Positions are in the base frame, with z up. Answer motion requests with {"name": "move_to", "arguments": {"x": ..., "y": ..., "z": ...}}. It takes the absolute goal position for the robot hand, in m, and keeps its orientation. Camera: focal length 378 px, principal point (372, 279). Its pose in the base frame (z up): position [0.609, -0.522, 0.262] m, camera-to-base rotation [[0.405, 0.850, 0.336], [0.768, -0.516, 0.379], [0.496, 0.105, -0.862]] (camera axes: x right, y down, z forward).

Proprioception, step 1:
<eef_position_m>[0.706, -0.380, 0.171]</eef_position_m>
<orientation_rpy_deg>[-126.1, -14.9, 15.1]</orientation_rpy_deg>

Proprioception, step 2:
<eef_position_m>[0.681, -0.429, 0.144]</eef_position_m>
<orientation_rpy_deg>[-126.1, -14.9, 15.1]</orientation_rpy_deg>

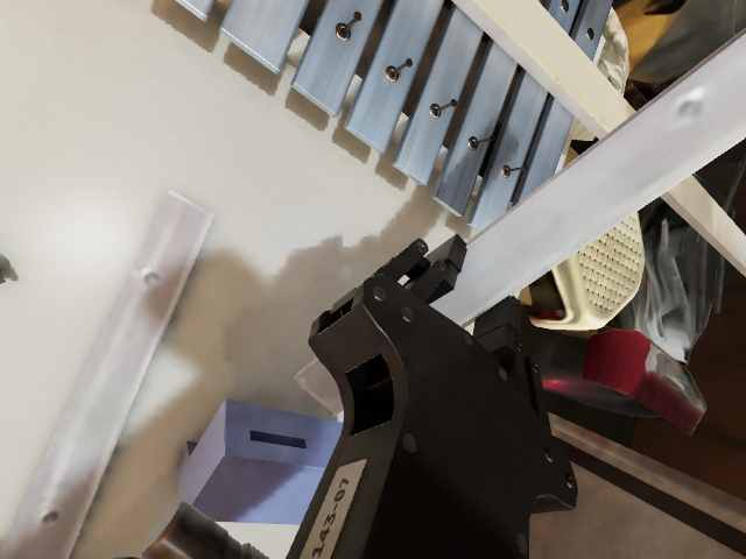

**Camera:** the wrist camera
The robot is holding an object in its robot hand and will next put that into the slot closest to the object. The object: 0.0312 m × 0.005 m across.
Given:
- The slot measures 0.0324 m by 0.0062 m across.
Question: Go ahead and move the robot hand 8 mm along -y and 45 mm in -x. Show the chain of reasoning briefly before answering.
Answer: Now at [0.681, -0.429, 0.144]
Move by [-0.045, -0.008, 0.000]
x: 0.681 - 0.045 = 0.636
y: -0.429 - 0.008 = -0.437
z: 0.144 + 0.000 = 0.144
Final answer: {"name": "move_to", "arguments": {"x": 0.636, "y": -0.437, "z": 0.144}}

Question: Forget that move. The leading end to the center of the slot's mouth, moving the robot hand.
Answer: {"name": "move_to", "arguments": {"x": 0.691, "y": -0.455, "z": 0.141}}
